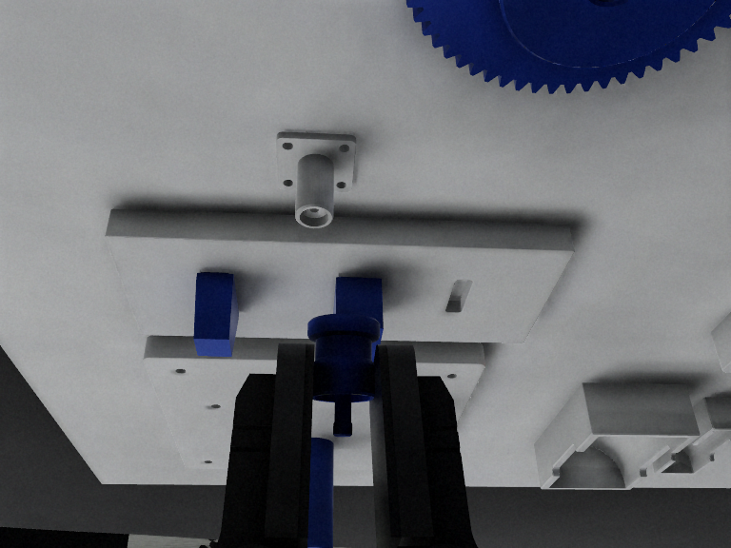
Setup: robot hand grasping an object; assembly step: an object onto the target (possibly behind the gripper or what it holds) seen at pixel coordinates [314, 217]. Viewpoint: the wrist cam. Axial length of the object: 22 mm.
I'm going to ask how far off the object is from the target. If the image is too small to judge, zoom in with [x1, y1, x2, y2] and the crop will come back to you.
[190, 110, 530, 450]
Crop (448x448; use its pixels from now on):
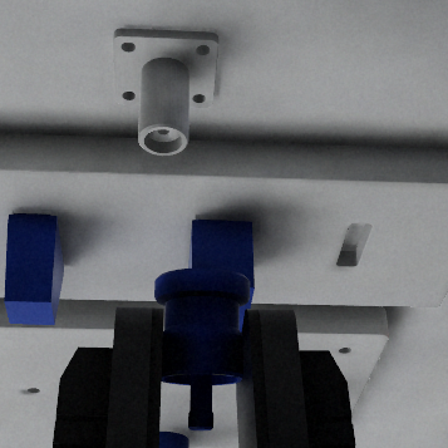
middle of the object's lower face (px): [202, 279]
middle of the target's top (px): [163, 141]
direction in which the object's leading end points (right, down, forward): [0.00, -0.95, 0.31]
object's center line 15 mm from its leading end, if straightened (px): [202, 370]
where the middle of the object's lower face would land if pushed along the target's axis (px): [202, 153]

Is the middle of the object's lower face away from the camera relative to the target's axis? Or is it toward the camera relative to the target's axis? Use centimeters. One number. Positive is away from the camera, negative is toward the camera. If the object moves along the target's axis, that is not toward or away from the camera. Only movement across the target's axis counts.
0.31

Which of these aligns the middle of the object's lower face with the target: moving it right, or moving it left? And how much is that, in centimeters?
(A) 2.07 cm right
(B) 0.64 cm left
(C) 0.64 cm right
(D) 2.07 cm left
B

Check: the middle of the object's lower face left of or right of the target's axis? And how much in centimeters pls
0.64 cm right

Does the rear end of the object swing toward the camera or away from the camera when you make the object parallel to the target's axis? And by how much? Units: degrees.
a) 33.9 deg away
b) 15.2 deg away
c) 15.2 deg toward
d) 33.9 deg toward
c

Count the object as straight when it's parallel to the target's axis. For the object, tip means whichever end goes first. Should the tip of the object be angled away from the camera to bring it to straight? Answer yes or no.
yes

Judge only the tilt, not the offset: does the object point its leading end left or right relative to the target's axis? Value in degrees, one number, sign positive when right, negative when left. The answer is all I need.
0.3
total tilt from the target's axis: 15.2 deg
